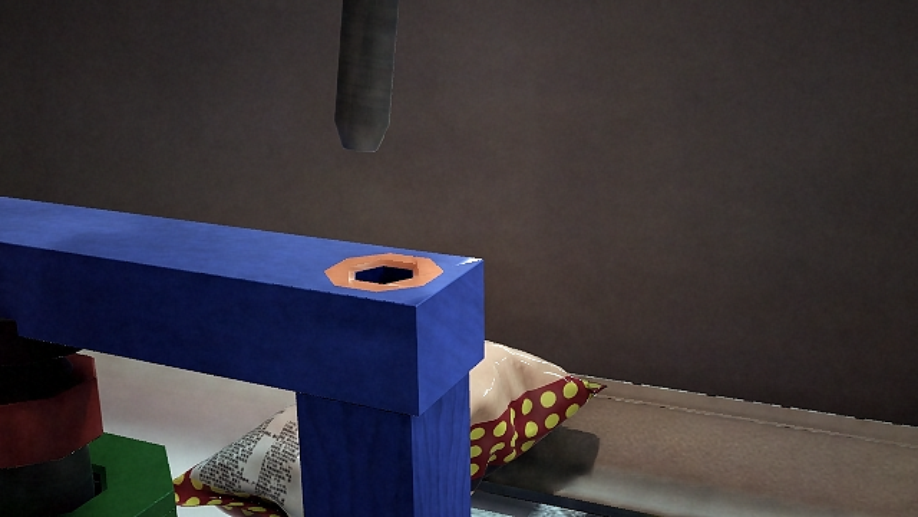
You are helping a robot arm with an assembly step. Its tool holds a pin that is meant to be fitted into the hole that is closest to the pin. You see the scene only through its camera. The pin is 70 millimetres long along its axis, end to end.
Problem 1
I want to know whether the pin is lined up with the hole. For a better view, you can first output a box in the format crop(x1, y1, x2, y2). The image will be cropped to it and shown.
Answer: crop(170, 0, 630, 460)
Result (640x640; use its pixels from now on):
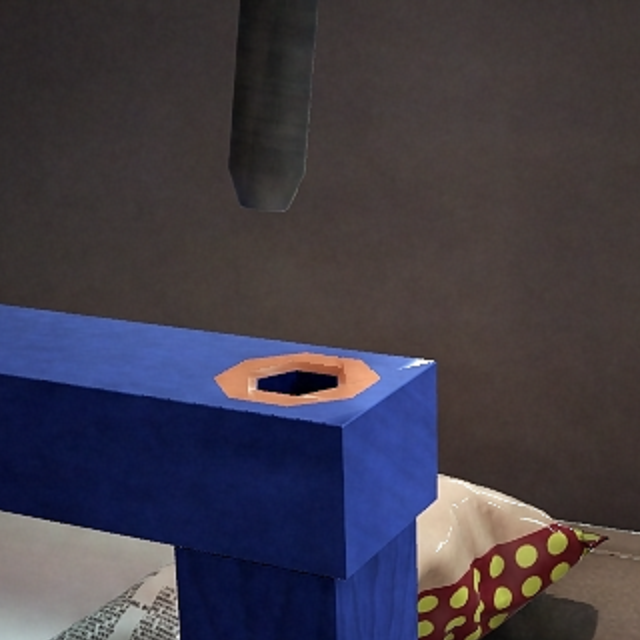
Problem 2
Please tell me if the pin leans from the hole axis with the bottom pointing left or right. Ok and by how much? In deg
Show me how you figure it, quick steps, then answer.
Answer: Bottom at (263, 208)
20 mm back along its center line: (275, 53)
If it were straight, that would be at (257, 53)
The difference has a component of 18.0 px right
At about 7.86 px/mm, that's 18.0 / 7.86 = 2.3 mm
Its tail end leans asin(2.3 / 20) = 7° that way, so its bottom points left
Final answer: left, 7°
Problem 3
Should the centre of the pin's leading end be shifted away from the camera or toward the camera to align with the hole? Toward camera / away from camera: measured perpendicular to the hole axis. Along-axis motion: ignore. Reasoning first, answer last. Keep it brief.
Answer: Bottom at (263, 208), hole at (297, 378)
Gap along the axis ≈ 26.1 mm
Pushed straight in, it lands at (271, 395)
Its miss has a component of 16.6 px toward the camera
Scale that way ≈ 2.3 px/mm
Offset = 16.6 / 2.3 = 7.2 mm
Final answer: away
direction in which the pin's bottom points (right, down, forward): [-0.10, 0.97, 0.23]
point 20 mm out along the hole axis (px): (292, 239)
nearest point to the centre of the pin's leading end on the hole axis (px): (290, 196)
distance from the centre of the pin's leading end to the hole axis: 8.1 mm
